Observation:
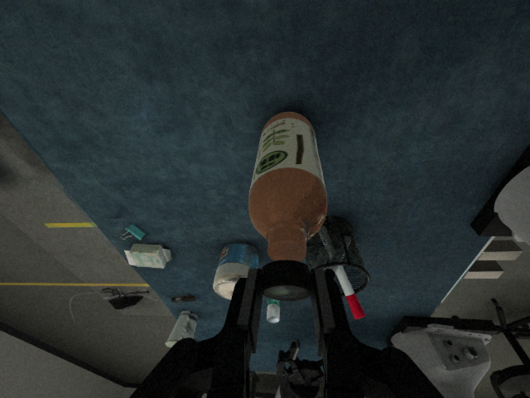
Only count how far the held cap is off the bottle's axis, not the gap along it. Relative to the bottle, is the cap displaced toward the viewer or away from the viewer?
Toward the viewer
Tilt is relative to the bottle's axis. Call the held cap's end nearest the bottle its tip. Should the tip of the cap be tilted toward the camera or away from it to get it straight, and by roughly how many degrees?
Away from the camera, 9°
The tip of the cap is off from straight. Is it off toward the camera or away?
toward
